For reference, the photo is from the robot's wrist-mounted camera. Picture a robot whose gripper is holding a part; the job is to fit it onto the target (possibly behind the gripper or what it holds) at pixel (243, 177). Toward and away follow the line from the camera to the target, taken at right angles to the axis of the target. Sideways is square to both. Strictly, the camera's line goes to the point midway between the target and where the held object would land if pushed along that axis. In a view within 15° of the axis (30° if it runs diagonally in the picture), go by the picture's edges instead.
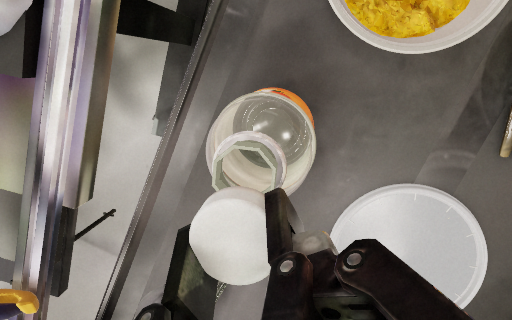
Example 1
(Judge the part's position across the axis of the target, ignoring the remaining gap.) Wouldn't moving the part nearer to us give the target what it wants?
Yes
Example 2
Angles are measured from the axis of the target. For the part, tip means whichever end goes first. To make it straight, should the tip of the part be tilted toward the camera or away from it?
The tip should be tilted 3° away from the camera.
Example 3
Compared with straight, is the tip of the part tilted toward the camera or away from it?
The tip is tilted 3° toward the camera.
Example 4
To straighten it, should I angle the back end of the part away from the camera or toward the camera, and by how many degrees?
Toward the camera, 3 degrees
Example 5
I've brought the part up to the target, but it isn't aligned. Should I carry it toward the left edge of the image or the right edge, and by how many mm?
The left edge, 8.3 mm
